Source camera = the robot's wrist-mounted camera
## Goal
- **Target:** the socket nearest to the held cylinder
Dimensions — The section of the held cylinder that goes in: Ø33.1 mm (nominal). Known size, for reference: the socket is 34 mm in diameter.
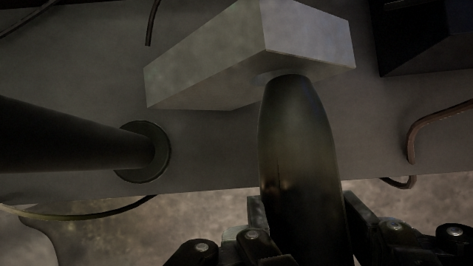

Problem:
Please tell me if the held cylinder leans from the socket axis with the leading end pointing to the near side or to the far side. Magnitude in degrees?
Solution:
Far side, 15°
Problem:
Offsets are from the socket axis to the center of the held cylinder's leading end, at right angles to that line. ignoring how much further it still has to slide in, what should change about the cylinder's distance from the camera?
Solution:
make it farther
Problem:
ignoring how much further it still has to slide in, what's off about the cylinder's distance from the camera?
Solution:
it's too close
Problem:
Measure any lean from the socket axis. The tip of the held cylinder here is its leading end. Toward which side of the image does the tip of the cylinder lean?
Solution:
Right
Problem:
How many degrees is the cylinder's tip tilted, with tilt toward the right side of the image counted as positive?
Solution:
2°
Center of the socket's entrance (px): (277, 78)
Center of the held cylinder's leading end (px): (287, 83)
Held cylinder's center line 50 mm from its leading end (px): (298, 173)
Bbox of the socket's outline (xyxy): [248, 68, 307, 86]
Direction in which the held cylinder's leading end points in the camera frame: [-0.05, -0.94, 0.34]
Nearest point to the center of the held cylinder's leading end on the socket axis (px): (279, 89)
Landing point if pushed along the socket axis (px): (285, 72)
